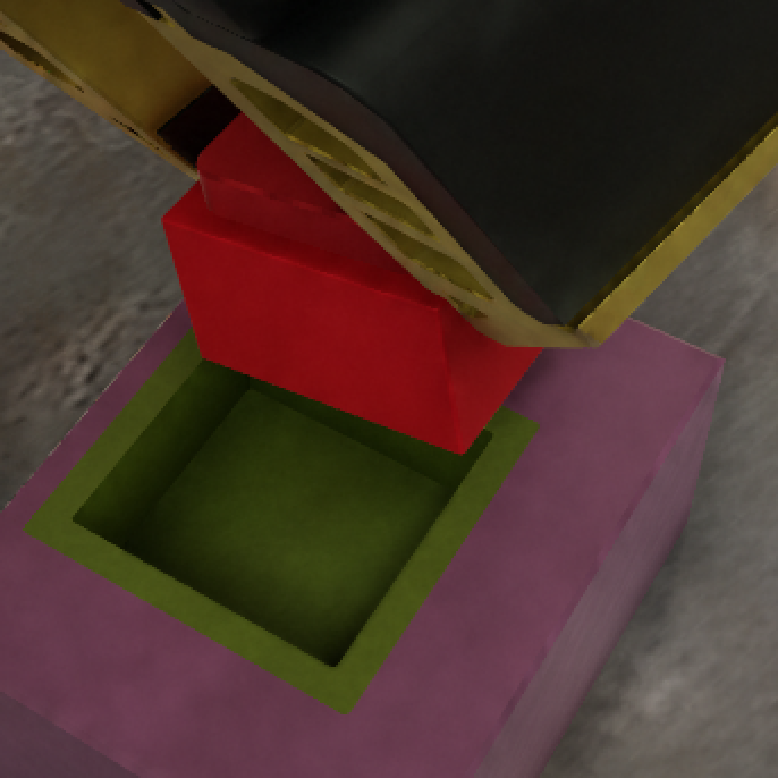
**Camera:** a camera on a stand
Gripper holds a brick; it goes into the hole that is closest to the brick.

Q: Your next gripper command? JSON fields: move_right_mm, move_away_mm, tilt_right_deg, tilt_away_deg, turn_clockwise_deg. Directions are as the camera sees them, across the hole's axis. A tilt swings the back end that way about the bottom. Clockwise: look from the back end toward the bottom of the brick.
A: {"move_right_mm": -13.3, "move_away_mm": -11.9, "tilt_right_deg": 8, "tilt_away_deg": -8, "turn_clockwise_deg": -1}
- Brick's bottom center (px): (408, 303)
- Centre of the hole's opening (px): (284, 476)
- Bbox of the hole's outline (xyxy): [70, 311, 494, 669]
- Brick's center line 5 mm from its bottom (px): (402, 268)
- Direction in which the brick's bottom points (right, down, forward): [0.19, 0.75, 0.64]
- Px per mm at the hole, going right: 9.5
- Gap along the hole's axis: 13.6 mm
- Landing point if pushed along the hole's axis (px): (407, 382)
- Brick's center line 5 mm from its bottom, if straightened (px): (409, 272)
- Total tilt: 12°
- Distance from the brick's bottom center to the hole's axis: 17.8 mm
